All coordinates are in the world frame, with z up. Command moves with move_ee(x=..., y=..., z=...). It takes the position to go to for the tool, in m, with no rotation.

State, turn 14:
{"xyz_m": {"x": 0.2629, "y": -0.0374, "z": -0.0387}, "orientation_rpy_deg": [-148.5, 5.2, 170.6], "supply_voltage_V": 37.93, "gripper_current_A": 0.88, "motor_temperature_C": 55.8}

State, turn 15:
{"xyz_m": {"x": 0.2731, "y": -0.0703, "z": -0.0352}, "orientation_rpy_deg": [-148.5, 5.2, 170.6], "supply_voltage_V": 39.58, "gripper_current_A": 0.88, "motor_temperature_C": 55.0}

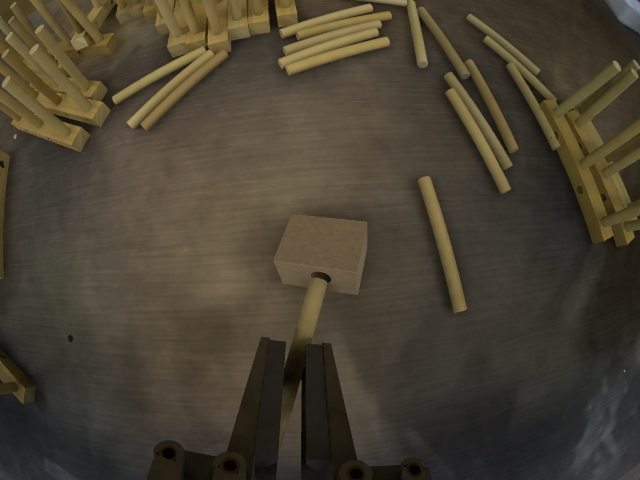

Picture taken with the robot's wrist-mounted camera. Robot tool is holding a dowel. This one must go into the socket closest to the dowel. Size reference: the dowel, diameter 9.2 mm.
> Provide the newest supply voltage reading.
39.58 V
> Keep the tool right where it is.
move_ee(x=0.2731, y=-0.0703, z=-0.0352)
